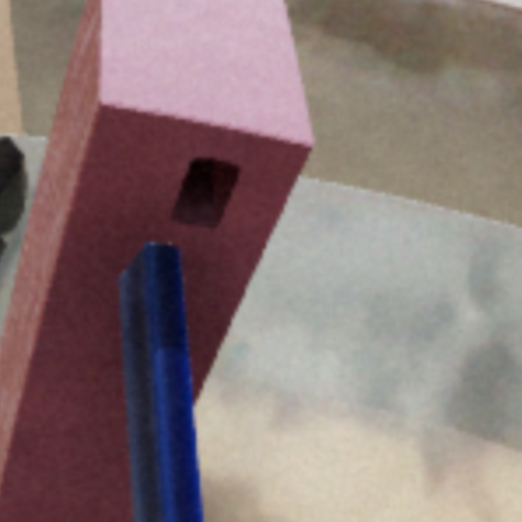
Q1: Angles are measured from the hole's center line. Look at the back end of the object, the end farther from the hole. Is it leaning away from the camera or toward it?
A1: Away
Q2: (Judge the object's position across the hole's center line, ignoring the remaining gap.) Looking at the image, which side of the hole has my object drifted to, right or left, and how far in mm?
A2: Left, 6.9 mm
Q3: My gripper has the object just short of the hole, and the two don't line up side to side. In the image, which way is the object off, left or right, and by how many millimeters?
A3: Left, 6.9 mm
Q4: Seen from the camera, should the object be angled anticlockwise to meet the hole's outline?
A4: Yes
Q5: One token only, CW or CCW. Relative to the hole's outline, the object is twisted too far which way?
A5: CW
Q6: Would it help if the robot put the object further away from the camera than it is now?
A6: No
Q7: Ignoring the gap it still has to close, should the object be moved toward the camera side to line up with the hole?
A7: Yes
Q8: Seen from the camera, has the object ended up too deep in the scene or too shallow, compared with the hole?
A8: Too deep
